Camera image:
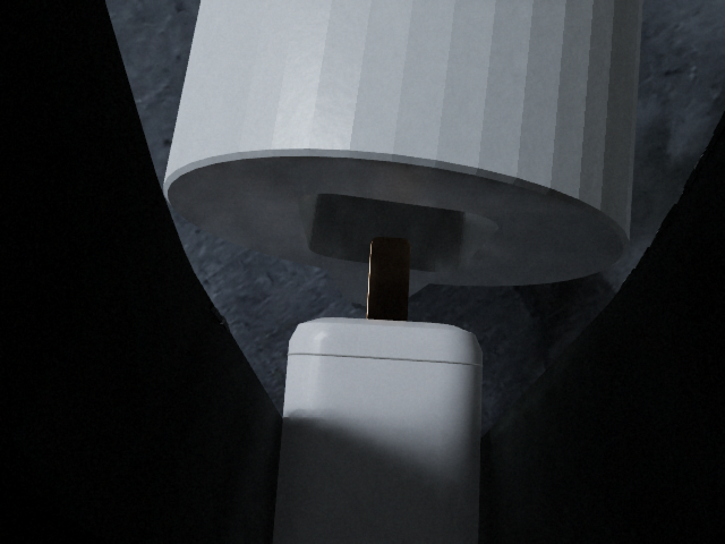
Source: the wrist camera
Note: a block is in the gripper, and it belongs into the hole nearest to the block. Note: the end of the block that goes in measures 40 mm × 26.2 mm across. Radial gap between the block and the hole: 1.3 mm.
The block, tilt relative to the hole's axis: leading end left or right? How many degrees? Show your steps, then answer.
Leading end at [390, 247]
30 mm back along its center line: [379, 437]
If it were straight, that would be at [365, 436]
The difference has a component of 14.5 px right
At about 6.52 px/mm, that's 14.5 / 6.52 = 2.2 mm
Its rear end leans asin(2.2 / 30) = 4° that way, so its leading end points left
Final answer: Left, 4 degrees
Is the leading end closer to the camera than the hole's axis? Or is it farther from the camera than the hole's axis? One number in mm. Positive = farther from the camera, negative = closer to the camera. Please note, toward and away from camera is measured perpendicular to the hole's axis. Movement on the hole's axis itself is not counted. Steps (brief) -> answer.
Leading end at [390, 247], hole at [389, 240]
Gap along the axis ≈ 1.6 mm
Pushed straight in, it lands at [391, 238]
Its miss has a component of 2.4 px closer to the camera
Scale that way ≈ 1.47 px/mm
Offset = 2.4 / 1.47 = 1.6 mm
Final answer: -1.6
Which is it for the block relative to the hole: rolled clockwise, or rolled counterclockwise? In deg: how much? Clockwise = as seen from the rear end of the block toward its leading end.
Counterclockwise, 3 degrees
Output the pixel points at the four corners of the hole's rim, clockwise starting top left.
[293, 187], [508, 217], [453, 275], [310, 255]
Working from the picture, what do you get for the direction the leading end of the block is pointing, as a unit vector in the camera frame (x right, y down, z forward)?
[0.06, -0.98, 0.19]
